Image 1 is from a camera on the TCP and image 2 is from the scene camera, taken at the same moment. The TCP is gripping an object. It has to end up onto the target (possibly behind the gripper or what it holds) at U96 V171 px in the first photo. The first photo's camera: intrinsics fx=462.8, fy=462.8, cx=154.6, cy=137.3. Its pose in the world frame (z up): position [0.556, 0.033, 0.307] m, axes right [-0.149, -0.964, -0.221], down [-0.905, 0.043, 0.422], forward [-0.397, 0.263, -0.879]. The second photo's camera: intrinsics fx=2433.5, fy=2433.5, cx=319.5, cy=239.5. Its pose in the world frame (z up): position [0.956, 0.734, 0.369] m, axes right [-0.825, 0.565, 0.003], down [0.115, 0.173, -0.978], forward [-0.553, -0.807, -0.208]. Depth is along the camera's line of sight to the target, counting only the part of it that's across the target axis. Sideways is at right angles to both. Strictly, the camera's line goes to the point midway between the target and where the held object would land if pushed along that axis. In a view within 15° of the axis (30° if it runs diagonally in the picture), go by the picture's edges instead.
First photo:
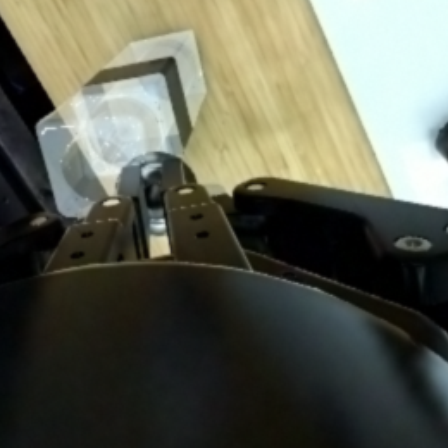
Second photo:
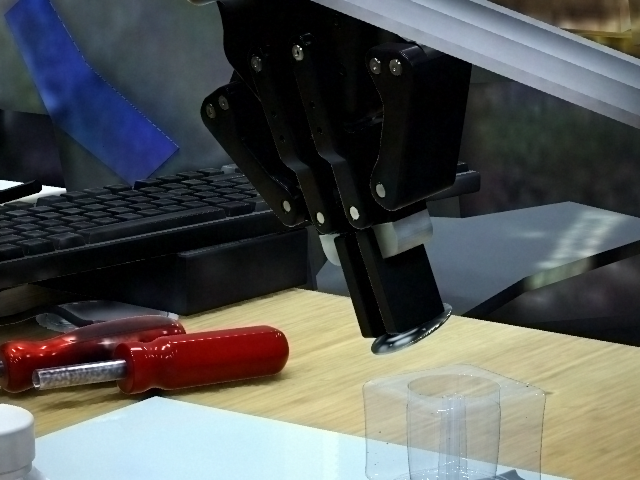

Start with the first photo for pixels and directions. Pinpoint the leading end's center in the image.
[156, 193]

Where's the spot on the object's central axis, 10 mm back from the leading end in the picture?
[155, 196]

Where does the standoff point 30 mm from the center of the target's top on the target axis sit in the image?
[68, 212]

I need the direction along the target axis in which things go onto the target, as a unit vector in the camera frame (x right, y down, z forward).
[0.22, -0.42, 0.88]

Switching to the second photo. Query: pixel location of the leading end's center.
[412, 330]

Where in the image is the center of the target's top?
[453, 385]

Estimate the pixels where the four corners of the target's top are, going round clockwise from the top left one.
[358, 380], [466, 361], [551, 390], [440, 412]

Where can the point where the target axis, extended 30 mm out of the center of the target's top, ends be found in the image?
[455, 299]

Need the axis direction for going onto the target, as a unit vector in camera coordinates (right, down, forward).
[0.00, 0.98, 0.21]

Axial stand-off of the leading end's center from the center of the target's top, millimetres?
12.9 mm

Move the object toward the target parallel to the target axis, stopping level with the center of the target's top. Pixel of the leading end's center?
[411, 366]

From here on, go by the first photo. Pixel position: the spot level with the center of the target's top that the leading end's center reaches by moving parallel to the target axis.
[163, 176]

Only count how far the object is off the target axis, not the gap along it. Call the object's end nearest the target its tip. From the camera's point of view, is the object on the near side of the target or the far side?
The near side.

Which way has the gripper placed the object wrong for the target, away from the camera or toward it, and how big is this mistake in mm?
Toward the camera, 13.4 mm.

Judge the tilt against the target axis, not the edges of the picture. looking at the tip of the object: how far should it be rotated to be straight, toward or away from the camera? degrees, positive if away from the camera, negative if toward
-28.7°
